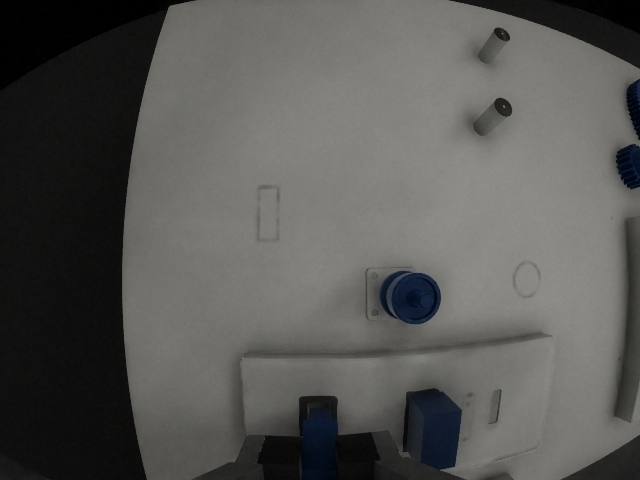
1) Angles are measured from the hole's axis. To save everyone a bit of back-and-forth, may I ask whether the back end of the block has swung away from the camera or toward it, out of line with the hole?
Away

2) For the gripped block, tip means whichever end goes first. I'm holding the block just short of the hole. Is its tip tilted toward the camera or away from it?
Toward the camera.
